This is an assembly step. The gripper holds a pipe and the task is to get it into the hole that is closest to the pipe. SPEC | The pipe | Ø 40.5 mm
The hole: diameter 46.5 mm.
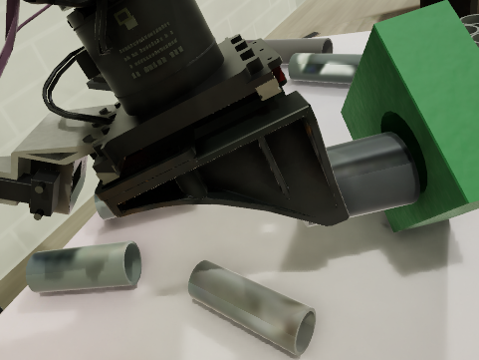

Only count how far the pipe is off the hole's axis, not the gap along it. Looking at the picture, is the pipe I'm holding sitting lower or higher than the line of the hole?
lower
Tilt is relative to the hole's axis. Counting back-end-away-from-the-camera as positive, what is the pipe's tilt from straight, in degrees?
-2 degrees
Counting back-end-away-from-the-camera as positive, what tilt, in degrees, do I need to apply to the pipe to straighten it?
2 degrees
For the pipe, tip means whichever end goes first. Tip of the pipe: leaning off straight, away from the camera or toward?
Away
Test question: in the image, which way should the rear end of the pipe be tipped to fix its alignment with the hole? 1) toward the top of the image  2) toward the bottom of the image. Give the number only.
2
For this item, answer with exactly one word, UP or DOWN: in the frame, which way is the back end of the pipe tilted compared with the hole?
UP
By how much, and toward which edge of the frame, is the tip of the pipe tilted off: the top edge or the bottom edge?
2° toward the bottom edge
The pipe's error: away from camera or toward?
Away from the camera.
